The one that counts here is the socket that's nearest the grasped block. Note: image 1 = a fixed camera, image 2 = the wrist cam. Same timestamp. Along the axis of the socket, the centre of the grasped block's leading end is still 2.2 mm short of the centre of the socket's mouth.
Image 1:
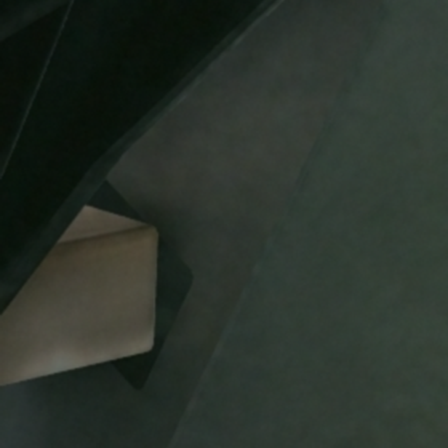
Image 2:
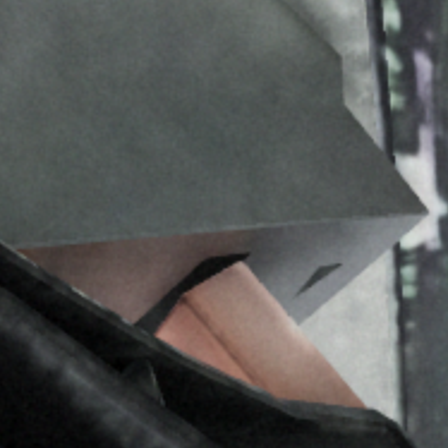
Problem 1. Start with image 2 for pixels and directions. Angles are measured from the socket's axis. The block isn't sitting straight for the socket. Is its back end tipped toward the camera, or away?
Away
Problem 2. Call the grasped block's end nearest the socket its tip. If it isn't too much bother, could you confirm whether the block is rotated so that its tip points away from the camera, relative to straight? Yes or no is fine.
No
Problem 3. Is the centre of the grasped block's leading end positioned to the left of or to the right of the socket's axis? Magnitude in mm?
0.1 mm left
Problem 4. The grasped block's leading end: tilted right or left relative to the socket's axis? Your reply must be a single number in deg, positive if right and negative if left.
-5
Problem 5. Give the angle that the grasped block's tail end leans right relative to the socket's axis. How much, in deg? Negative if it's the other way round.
5
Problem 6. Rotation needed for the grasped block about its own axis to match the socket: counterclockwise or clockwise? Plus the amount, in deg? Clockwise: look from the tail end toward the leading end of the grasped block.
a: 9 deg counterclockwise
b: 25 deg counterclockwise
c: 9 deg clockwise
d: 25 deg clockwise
d
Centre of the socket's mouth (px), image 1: [102, 264]
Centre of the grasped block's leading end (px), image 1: [86, 266]
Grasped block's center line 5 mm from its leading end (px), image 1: [55, 272]
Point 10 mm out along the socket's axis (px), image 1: [37, 270]
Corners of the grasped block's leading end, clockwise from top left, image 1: [18, 181], [162, 225], [157, 352], [15, 305]
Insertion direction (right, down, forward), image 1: [0.65, -0.05, 0.76]
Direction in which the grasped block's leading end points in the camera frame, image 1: [0.64, -0.14, 0.76]
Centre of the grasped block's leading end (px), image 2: [183, 313]
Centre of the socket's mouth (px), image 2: [176, 303]
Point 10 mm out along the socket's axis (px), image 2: [209, 349]
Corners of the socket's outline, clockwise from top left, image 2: [98, 356], [205, 257], [253, 251], [151, 343]
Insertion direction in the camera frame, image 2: [-0.55, -0.80, 0.25]
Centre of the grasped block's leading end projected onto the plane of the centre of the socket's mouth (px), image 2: [176, 304]
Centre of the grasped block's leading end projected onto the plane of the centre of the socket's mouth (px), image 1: [100, 264]
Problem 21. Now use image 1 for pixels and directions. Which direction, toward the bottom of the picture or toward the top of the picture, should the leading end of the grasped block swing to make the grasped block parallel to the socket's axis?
Down
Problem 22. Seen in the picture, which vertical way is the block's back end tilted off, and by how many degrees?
Down, 5°
